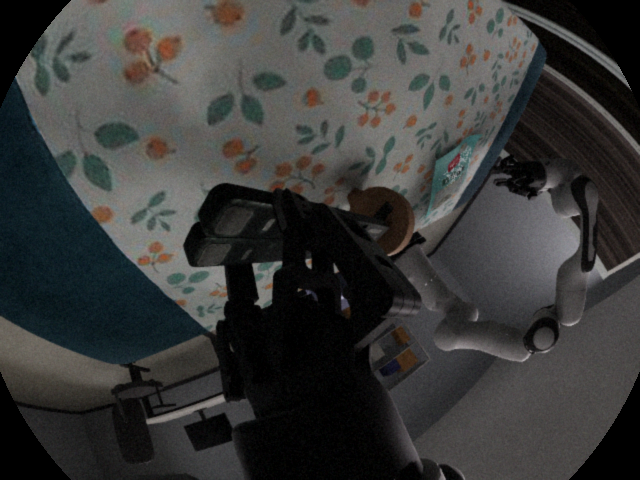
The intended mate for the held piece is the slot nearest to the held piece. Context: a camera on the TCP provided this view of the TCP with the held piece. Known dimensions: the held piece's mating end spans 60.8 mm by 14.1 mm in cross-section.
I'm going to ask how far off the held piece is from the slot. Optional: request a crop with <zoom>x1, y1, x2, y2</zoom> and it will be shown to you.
<zoom>290, 170, 420, 300</zoom>
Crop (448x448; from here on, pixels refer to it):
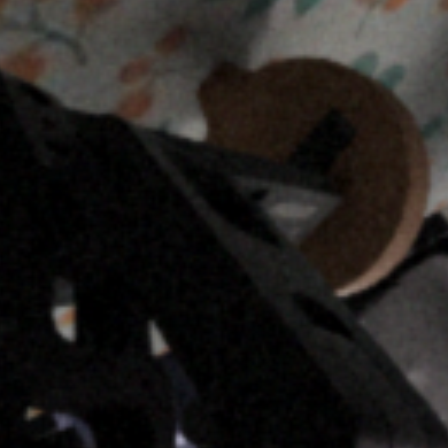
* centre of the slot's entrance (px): [295, 177]
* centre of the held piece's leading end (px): [286, 233]
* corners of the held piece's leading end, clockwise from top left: [234, 262], [321, 178], [341, 202], [251, 285]
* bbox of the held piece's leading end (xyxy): [234, 178, 341, 285]
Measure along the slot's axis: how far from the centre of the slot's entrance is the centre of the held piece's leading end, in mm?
Unclear from this far: probably 0 to 18 mm. A closer look would help.
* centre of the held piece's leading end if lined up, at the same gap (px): [290, 176]
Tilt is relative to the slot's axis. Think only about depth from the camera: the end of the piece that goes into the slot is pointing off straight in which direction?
Away from the camera
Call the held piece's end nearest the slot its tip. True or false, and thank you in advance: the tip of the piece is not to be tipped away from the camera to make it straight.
True
